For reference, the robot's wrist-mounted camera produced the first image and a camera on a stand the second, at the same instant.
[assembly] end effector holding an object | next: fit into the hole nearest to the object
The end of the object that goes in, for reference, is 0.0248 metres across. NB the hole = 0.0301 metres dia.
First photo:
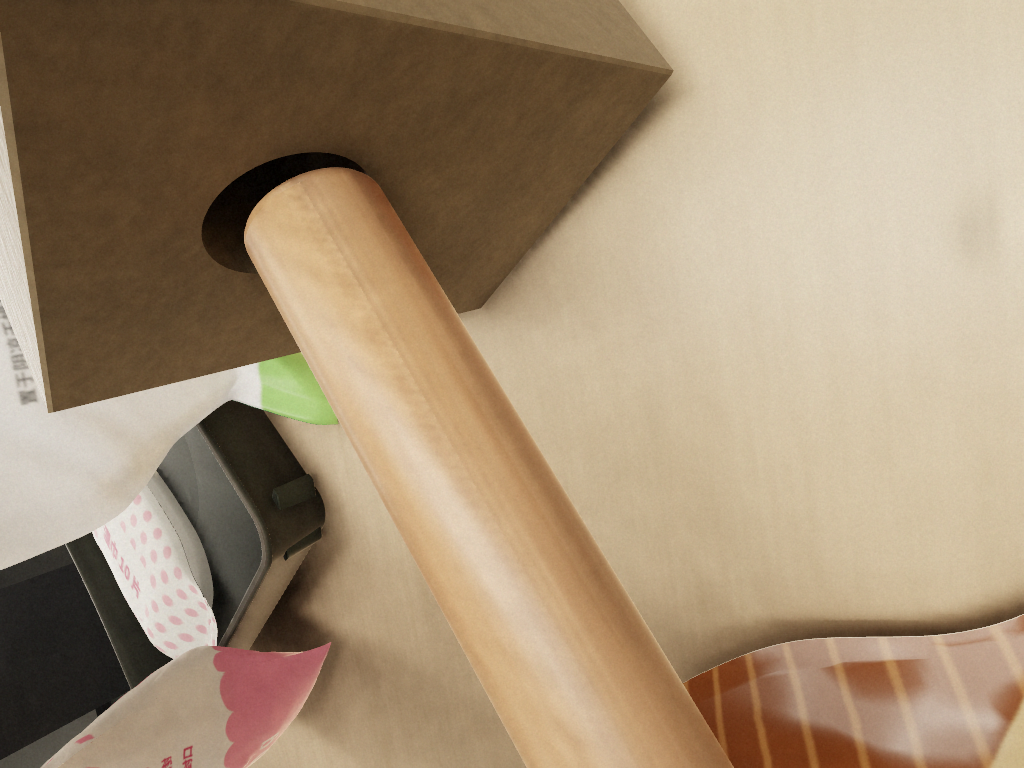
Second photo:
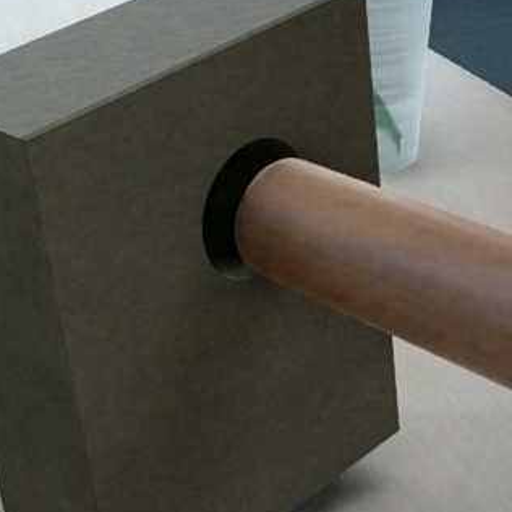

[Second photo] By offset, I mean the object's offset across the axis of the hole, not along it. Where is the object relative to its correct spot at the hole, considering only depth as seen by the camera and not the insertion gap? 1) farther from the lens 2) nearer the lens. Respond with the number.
1
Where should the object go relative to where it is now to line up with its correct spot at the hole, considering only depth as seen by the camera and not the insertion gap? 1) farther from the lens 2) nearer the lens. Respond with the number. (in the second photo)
2
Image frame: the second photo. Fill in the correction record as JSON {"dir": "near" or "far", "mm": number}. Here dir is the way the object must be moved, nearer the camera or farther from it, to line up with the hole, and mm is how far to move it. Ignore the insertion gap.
{"dir": "near", "mm": 4}
